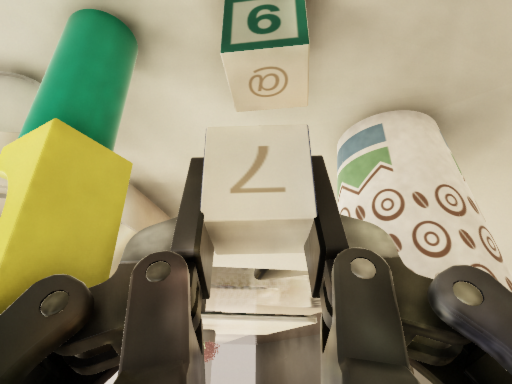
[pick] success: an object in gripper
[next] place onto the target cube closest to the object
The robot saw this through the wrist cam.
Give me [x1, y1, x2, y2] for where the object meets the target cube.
[140, 0, 420, 280]
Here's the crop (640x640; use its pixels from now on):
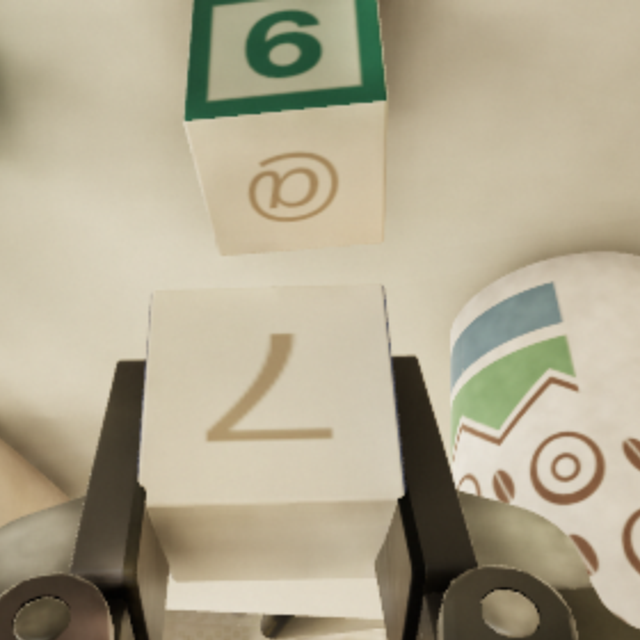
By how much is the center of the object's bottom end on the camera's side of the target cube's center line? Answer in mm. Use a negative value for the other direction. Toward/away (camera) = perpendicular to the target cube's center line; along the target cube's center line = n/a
-2
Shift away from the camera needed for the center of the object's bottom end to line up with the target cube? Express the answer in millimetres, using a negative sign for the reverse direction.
-2
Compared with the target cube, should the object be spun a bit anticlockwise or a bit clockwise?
anticlockwise
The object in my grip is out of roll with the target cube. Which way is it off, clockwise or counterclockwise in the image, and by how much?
Clockwise, by 5.2°.
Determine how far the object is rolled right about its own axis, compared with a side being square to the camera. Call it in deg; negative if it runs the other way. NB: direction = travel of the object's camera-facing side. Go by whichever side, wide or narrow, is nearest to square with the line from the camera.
-1.0
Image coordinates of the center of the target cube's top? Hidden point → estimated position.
(293, 188)
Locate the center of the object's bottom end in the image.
(270, 350)
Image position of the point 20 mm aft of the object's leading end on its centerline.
(272, 475)
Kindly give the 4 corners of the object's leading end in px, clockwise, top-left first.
(149, 287), (385, 280), (364, 399), (181, 404)
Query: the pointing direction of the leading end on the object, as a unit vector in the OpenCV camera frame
[-0.01, -0.89, 0.46]
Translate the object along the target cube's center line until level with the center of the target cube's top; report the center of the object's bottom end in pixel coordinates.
(270, 197)
